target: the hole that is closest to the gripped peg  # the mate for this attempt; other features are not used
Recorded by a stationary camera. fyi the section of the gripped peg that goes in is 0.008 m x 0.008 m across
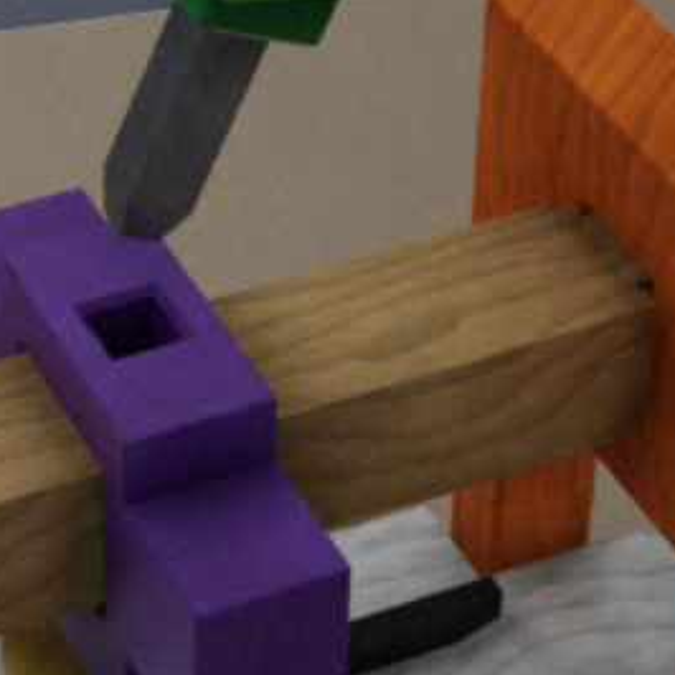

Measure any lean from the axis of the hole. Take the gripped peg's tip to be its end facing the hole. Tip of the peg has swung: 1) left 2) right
1
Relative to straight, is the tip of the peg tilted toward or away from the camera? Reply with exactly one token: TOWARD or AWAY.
TOWARD
